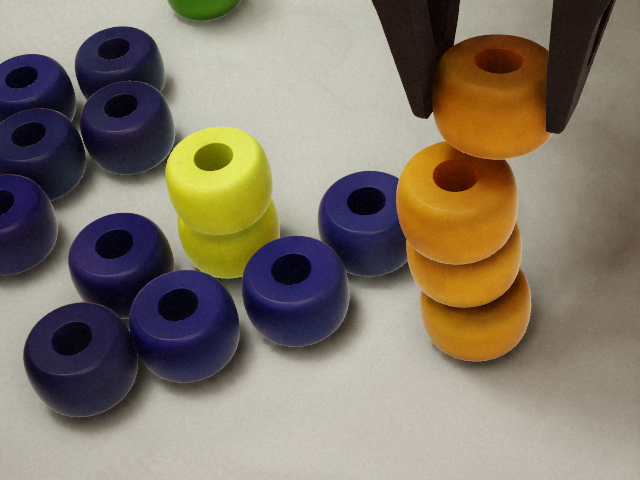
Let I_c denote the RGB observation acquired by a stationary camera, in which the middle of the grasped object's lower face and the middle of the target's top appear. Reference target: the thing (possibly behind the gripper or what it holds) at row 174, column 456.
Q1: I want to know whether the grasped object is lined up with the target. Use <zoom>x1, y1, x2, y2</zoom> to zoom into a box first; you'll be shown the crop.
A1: <zoom>310, 10, 590, 290</zoom>
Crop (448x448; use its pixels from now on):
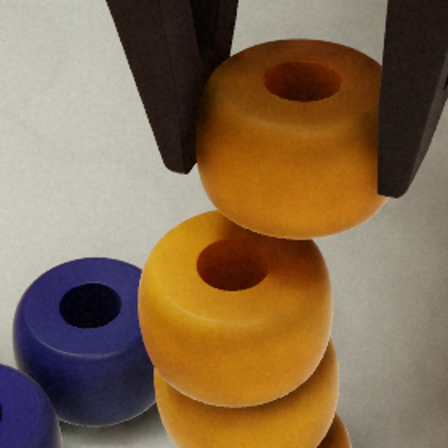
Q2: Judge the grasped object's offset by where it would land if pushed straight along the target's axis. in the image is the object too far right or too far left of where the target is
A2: too far right
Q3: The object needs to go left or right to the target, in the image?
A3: Left
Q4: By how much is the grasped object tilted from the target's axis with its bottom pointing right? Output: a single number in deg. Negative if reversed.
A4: -3
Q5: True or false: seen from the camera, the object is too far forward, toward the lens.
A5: False
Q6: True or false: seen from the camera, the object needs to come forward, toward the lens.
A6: True
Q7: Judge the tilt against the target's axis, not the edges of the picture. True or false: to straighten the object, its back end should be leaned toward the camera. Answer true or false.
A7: true
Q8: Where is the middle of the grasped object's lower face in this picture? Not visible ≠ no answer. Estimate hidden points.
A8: (295, 192)
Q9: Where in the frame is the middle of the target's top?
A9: (233, 263)
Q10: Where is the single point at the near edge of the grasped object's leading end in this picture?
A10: (298, 245)
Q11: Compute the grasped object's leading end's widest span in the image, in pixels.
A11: 182
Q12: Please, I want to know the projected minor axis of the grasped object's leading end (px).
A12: 102
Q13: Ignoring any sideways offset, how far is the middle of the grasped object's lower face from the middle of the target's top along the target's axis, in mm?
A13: 8.4 mm
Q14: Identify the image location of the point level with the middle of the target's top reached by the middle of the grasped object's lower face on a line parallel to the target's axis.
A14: (295, 234)
